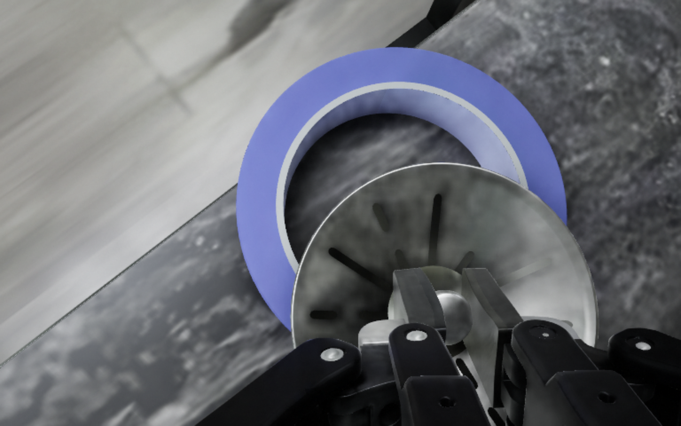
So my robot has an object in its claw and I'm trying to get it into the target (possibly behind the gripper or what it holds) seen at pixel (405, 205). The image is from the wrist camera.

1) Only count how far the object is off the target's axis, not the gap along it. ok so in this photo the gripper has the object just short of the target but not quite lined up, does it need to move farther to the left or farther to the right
farther to the left
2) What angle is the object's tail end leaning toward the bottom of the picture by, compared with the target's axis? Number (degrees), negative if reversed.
1
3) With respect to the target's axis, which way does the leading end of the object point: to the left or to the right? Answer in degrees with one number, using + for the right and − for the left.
2
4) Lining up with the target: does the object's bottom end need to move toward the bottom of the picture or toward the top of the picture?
up
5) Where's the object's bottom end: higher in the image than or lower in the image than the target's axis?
lower
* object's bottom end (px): (433, 312)
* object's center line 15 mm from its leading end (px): (445, 313)
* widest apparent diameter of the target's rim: 245 px
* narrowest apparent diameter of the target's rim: 236 px
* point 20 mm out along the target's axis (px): (420, 193)
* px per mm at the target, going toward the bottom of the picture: 3.2
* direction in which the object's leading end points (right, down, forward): [-0.05, 0.13, 0.99]
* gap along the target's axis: 3 mm
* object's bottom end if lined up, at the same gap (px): (407, 203)
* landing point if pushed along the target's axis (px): (431, 312)
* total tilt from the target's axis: 3°
